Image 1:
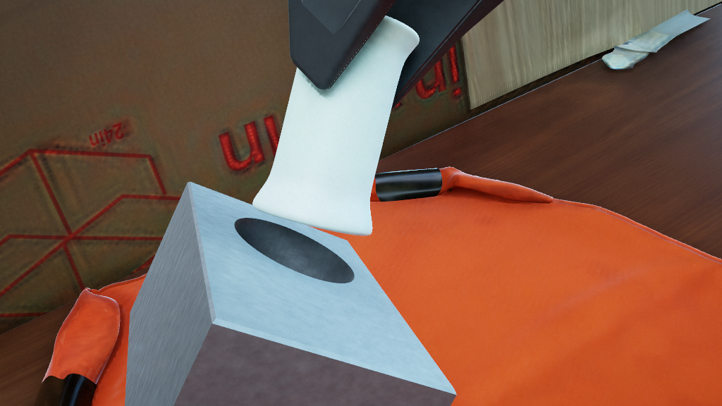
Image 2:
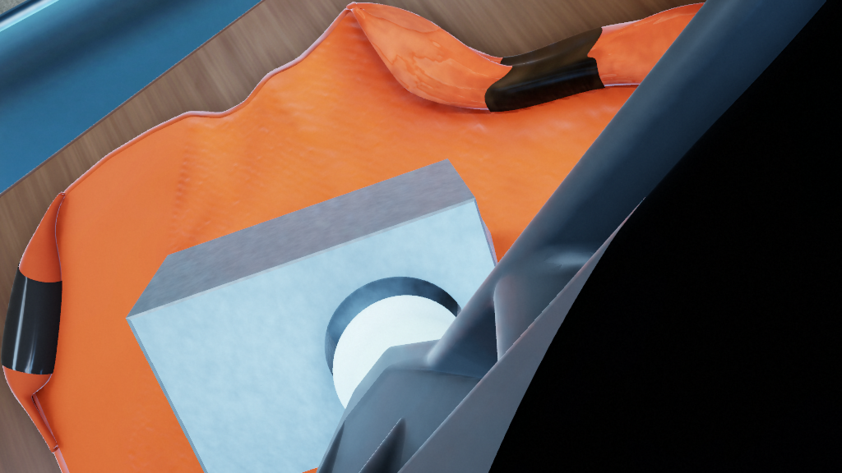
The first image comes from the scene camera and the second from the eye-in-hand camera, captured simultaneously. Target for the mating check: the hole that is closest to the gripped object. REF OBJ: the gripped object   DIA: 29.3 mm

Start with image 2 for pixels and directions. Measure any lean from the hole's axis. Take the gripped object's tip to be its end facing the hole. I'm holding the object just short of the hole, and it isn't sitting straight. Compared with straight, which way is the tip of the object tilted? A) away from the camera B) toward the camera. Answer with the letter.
A

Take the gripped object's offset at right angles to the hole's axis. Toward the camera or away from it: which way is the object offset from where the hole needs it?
Away

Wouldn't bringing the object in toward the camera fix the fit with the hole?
Yes

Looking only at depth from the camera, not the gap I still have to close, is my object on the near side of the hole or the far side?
It's on the far side.

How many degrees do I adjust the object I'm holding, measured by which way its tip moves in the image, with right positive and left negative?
11°

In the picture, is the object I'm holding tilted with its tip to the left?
Yes

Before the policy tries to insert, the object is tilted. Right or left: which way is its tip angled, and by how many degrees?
Left, 11 degrees
